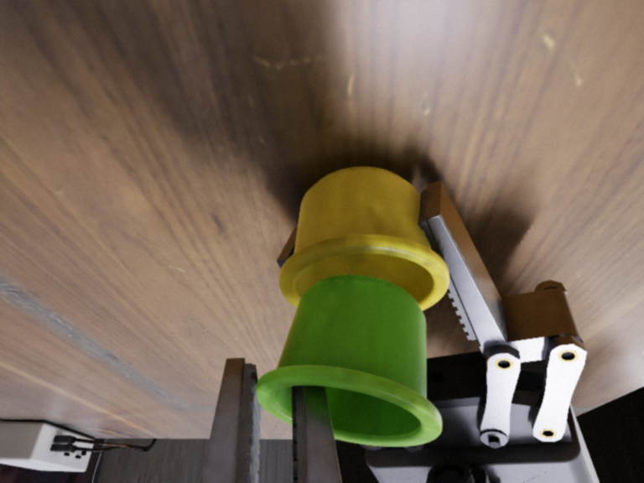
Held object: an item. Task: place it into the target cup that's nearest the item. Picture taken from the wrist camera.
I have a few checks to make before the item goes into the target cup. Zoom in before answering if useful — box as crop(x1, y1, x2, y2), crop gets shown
crop(210, 183, 510, 483)
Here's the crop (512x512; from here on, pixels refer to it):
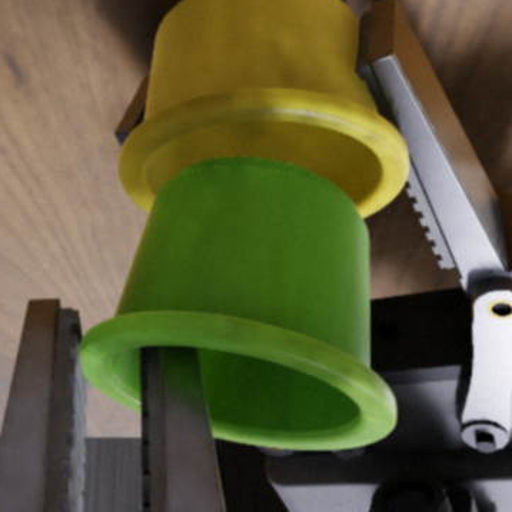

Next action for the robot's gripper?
Swing the item's back end 10° right and 6° away from the camera, pivoting on its leading end. Then guide it straight in.

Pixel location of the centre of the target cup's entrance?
(261, 183)

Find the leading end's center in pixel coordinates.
(260, 212)

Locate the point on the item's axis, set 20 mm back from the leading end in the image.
(244, 314)

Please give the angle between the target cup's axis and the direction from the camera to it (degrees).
63

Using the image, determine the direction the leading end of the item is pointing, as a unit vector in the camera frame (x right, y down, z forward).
[0.20, -0.77, 0.61]

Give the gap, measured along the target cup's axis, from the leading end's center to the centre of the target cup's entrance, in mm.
6.1

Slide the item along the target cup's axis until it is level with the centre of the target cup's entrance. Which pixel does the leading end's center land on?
(259, 183)

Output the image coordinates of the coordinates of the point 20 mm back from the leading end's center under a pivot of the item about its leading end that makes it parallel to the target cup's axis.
(265, 320)

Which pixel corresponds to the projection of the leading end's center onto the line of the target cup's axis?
(262, 212)
